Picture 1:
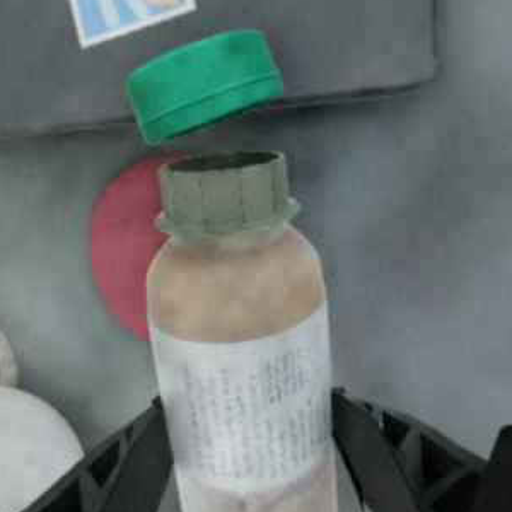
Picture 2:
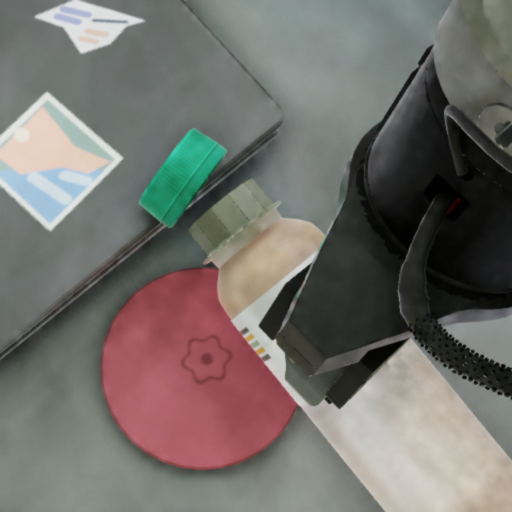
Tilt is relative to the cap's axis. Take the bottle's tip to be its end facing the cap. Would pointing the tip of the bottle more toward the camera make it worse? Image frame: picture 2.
No
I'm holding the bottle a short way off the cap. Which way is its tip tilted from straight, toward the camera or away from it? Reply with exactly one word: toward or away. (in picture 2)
away
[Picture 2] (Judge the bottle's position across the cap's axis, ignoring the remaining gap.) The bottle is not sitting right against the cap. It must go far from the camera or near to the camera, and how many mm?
Far from the camera, by 4.5 mm.
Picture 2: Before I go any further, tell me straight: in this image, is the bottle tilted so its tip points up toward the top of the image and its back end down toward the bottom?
Yes
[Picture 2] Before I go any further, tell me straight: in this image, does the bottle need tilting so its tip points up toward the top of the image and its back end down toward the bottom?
No
